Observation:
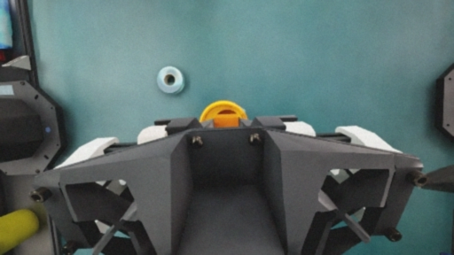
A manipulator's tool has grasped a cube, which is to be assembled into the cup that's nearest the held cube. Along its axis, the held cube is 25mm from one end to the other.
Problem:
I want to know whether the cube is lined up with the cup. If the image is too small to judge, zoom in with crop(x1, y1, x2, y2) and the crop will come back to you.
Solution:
crop(190, 70, 290, 170)
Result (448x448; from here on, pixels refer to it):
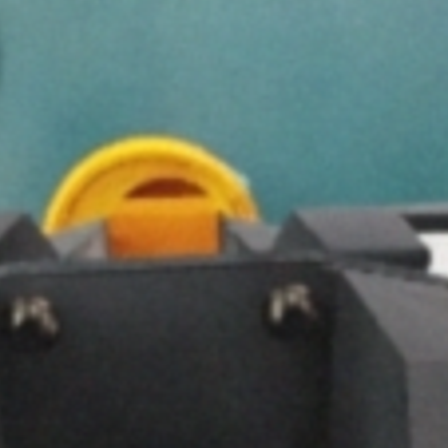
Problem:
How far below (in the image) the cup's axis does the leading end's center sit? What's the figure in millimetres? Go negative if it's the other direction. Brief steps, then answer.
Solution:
Leading end at [166, 245], cup at [150, 252]
Gap along the axis ≈ 3.6 mm
Pushed straight in, it lands at [167, 244]
Its miss has a component of 7.8 px up in the image
Scale that way ≈ 3.75 px/mm
Offset = 7.8 / 3.75 = 2.1 mm
Final answer: -2.1
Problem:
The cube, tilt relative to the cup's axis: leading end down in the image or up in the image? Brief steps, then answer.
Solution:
Leading end at [166, 245]
10 mm back along its center line: [166, 252]
If it were straight, that would be at [163, 247]
The difference has a component of 5.8 px down in the image
At about 4.06 px/mm, that's 5.8 / 4.06 = 1.4 mm
Its tail end leans asin(1.4 / 10) = 8° that way, so its leading end points up in the image
Final answer: Up
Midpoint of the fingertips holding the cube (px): [165, 249]
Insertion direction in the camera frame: [0.08, -0.07, 0.99]
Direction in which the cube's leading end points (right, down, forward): [0.02, -0.21, 0.98]
